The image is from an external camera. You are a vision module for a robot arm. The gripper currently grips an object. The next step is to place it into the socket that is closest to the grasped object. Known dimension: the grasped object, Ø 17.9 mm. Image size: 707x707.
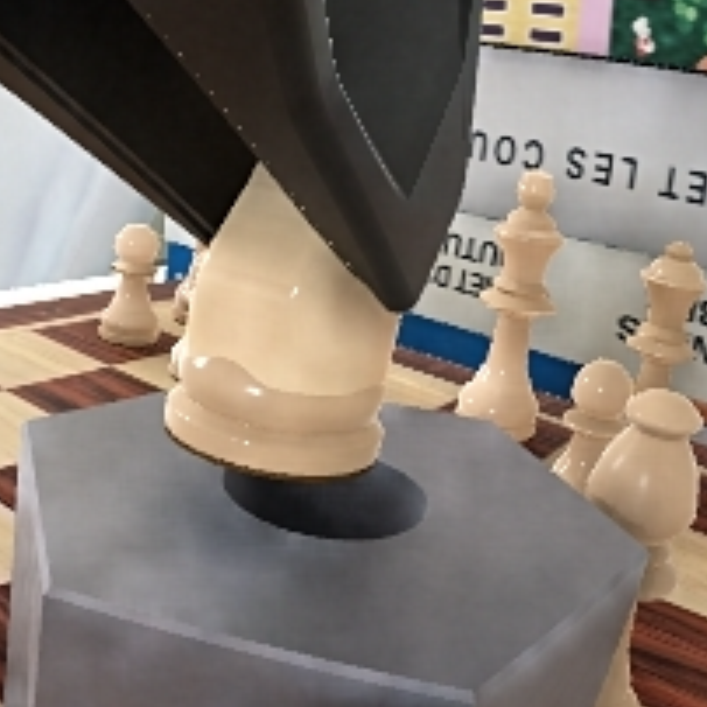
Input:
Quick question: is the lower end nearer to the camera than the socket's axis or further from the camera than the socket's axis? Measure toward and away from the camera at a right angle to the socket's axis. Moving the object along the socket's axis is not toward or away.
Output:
Nearer
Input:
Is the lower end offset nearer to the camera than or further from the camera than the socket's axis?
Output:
Nearer
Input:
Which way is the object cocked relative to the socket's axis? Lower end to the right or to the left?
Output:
Left
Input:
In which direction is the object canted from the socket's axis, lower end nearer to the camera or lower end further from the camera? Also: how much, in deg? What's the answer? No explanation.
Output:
Nearer, 5°
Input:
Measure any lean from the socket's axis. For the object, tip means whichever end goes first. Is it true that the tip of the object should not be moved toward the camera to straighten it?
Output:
Yes
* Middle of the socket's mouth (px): (325, 488)
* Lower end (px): (270, 439)
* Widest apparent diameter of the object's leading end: 217 px
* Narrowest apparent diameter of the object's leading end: 69 px
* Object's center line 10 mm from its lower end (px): (292, 321)
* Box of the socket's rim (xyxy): [222, 445, 428, 540]
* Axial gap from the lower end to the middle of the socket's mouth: 5.9 mm
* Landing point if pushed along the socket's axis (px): (260, 503)
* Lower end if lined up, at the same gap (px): (337, 427)
